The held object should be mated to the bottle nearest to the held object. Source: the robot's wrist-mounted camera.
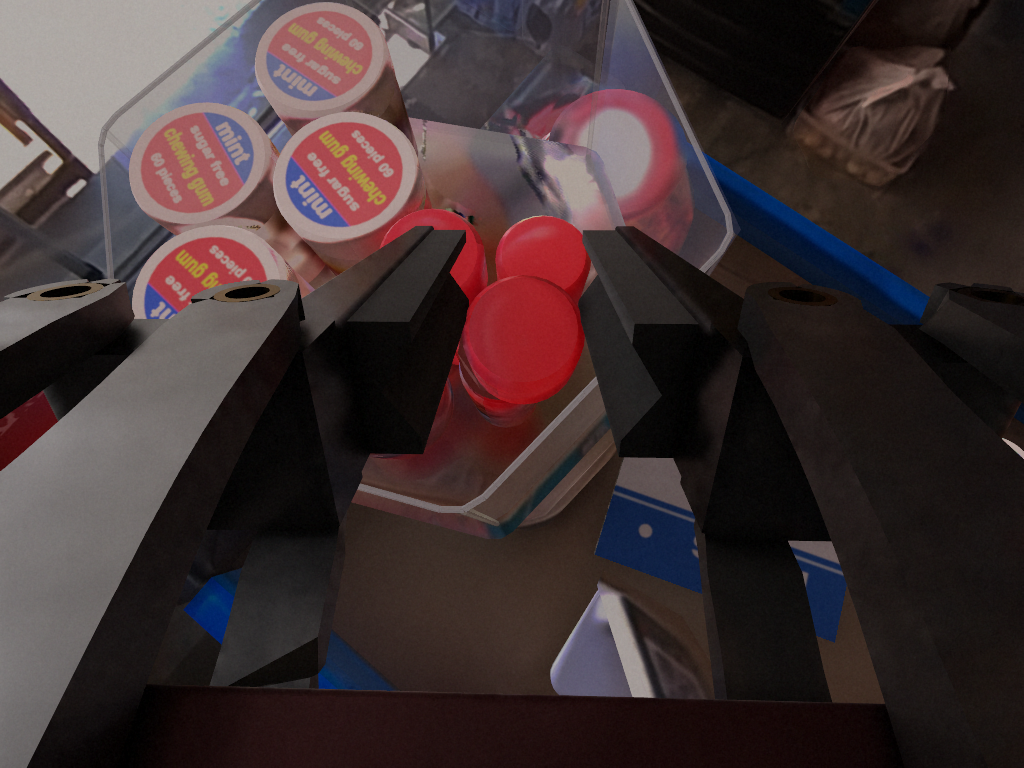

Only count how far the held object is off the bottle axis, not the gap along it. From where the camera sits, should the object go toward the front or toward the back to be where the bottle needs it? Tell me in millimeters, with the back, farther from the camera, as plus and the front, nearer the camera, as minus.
+5.0 mm
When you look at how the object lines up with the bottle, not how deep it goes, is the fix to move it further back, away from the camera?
Yes
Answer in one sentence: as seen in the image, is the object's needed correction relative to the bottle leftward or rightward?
Its needed correction is leftward.
